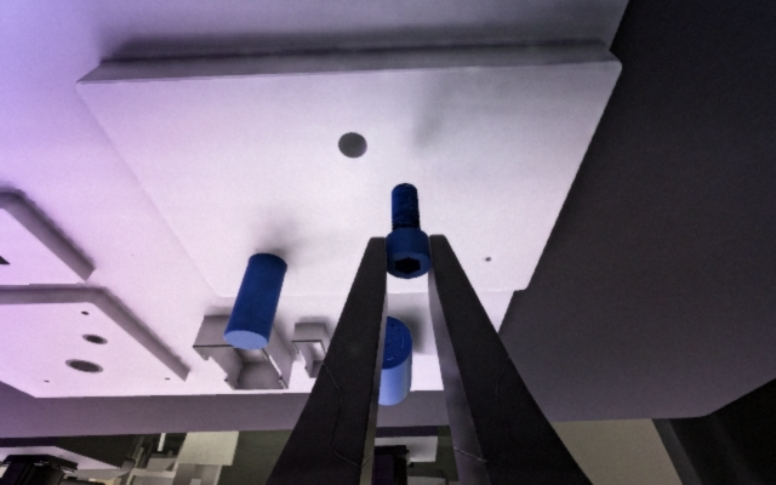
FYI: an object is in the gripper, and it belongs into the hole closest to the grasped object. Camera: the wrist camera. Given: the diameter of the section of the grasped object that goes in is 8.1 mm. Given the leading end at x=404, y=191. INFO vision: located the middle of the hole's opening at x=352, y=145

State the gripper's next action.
Swing the object's rear end 3 degrees closer to the camera, pivoting on its leading end. Shift the object 16.4 mm left and 8.1 mm closer to the camera. Then slide it straight in.
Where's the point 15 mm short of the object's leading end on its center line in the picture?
x=406, y=227
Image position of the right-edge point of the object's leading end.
x=417, y=192
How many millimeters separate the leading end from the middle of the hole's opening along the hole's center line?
12.3 mm
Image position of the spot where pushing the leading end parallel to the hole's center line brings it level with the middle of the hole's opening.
x=402, y=168
